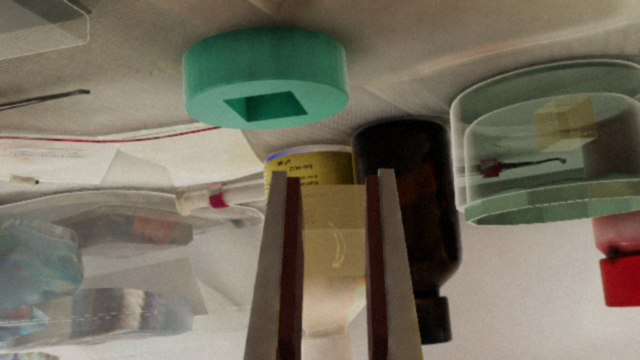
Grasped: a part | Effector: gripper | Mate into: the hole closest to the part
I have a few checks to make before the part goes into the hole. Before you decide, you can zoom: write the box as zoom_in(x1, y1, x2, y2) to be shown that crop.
zoom_in(190, 0, 500, 310)
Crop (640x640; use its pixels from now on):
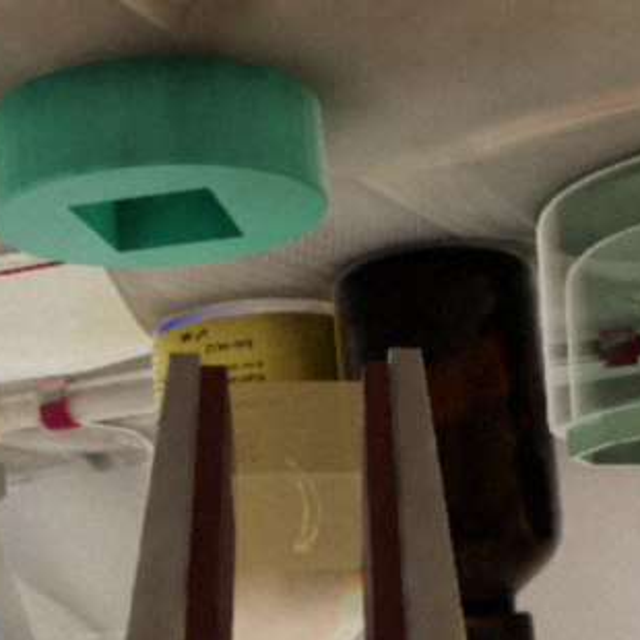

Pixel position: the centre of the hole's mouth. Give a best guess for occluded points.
(160, 222)

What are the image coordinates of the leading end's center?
(296, 431)

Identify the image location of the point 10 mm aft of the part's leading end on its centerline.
(297, 496)

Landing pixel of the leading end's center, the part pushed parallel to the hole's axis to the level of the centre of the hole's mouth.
(277, 202)

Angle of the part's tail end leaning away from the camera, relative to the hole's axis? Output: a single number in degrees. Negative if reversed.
-29

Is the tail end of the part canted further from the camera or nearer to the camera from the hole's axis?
Nearer

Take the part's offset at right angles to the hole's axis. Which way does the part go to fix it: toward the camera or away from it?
Away from the camera, 5 mm.

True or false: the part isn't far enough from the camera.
True

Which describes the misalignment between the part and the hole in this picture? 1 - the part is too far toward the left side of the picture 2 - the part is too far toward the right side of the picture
2

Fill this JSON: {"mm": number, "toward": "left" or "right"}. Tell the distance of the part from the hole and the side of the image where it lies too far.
{"mm": 16, "toward": "right"}

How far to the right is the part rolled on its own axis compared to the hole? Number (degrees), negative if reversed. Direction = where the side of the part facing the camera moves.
11

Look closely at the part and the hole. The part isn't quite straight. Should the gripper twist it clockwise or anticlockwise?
anticlockwise
